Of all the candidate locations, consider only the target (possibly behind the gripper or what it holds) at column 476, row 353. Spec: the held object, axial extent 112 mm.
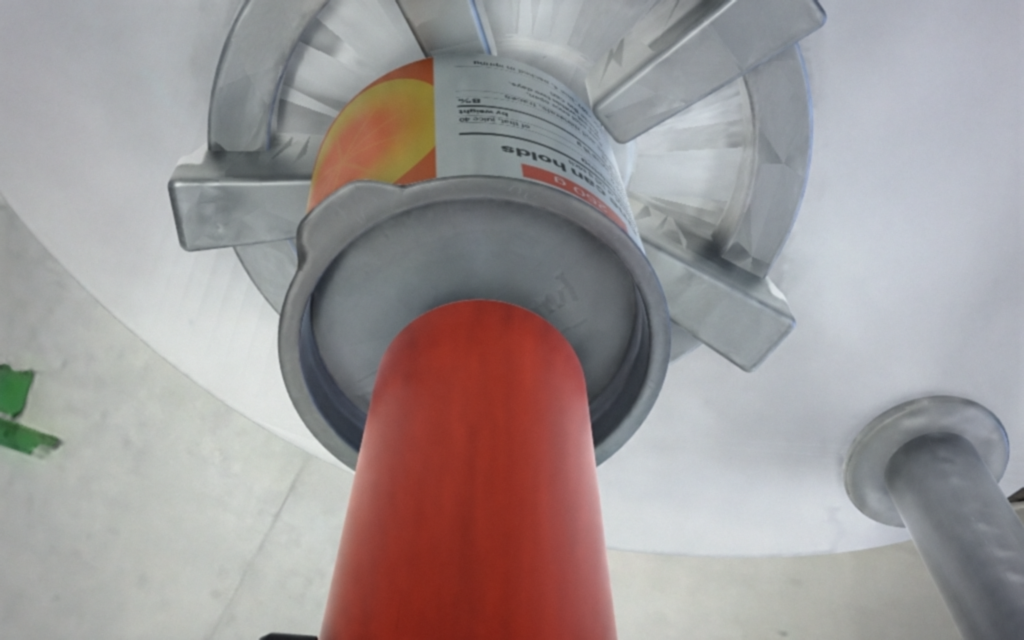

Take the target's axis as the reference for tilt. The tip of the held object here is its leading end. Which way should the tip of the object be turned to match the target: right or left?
Left

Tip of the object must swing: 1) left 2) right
1

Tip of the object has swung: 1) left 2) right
2

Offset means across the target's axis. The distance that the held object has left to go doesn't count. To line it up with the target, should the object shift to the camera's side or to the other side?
the camera's side

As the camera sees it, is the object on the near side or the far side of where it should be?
the far side

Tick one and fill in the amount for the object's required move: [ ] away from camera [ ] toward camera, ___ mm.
Toward camera, 1.8 mm

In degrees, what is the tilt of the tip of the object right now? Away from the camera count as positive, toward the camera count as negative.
+7°

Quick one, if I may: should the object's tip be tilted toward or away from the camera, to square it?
Toward

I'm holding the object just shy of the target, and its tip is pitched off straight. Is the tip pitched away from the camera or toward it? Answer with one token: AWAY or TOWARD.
AWAY
